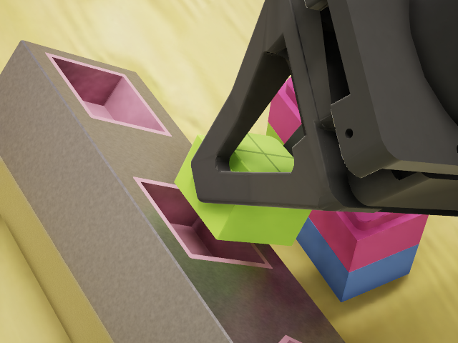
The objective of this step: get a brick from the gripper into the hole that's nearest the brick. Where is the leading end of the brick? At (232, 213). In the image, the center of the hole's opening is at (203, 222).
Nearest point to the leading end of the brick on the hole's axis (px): (213, 209)
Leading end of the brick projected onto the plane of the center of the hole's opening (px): (222, 227)
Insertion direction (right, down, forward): [-0.54, 0.76, 0.36]
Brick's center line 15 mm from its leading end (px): (252, 177)

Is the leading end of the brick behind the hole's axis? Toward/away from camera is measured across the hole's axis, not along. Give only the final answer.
Yes

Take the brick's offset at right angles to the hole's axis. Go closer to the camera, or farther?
Closer.
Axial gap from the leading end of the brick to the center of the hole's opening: 6.0 mm

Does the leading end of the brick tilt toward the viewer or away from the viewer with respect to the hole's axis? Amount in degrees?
3 degrees away

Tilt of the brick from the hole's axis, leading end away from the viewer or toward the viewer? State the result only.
Away

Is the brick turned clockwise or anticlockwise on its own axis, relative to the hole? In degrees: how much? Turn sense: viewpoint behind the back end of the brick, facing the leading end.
5 degrees clockwise
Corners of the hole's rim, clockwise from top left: (140, 181), (213, 195), (265, 263), (191, 253)

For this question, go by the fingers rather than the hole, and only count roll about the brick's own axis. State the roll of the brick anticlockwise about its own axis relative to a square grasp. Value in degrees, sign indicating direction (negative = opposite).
-5
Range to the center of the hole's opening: 38.0 cm

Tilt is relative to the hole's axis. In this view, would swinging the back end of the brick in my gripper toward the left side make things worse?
Yes

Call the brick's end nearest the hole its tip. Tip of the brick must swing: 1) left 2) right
1
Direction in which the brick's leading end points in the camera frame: [-0.42, 0.81, 0.40]
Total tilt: 8 degrees
